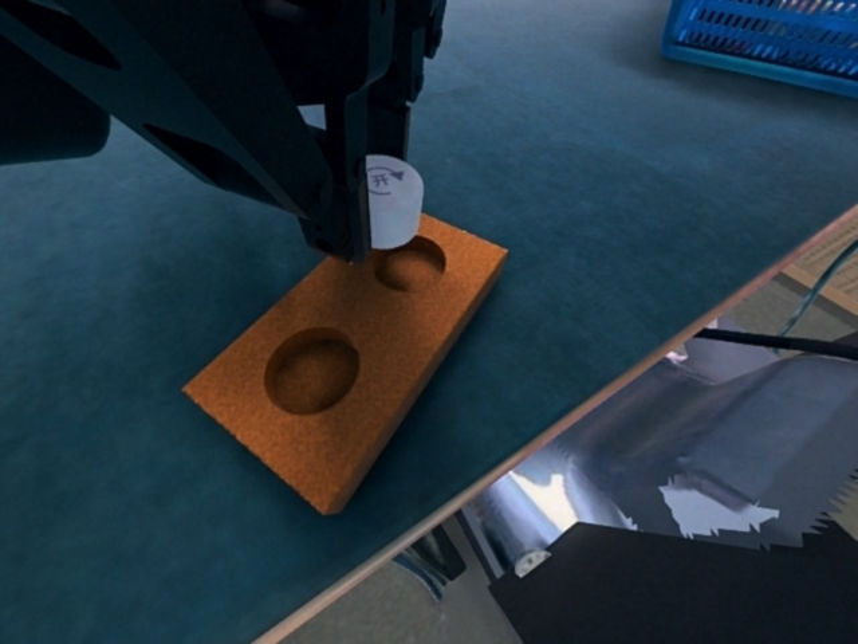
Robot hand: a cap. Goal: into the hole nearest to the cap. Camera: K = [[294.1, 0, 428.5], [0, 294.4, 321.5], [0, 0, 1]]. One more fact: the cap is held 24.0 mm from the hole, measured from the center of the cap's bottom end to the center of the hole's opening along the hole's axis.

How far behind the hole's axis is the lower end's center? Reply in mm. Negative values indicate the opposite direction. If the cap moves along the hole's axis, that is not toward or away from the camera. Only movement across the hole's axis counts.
2.4
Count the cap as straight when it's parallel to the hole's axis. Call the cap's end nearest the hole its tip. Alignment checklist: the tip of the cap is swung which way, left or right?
left
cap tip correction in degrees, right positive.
7
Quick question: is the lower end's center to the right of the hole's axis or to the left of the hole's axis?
Left
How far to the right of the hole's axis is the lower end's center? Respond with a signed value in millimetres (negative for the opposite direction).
-9.7
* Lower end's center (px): (381, 219)
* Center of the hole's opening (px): (408, 261)
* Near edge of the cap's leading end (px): (384, 249)
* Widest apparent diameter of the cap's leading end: 78 px
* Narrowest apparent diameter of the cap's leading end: 56 px
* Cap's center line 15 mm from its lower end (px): (380, 188)
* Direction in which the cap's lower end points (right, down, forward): [-0.14, 0.46, 0.88]
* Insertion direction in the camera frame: [0.00, 0.51, 0.86]
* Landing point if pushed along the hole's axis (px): (388, 259)
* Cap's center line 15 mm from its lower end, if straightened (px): (375, 187)
